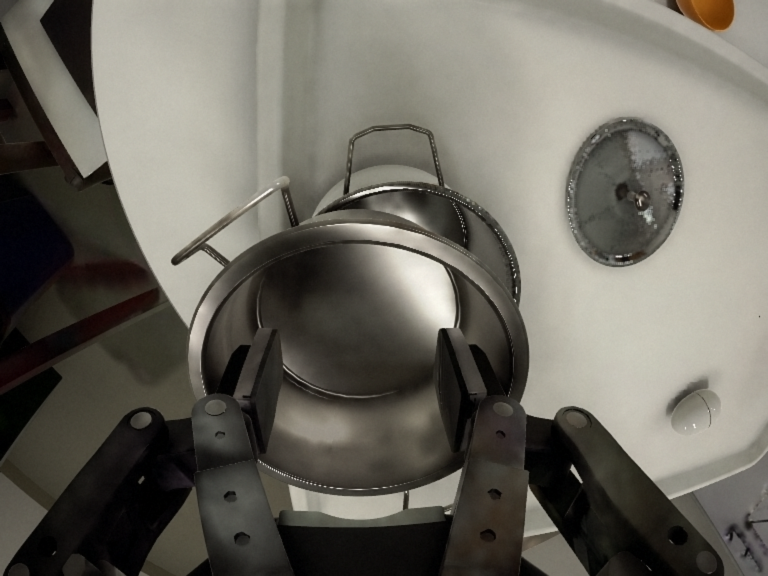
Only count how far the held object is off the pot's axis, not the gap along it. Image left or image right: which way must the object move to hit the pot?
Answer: Image right
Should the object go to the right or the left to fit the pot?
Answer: It should go to the right.
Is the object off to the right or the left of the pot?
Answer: It's off to the left.
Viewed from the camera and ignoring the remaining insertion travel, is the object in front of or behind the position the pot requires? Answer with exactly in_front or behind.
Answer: behind
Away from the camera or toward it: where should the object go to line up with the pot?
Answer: Toward it
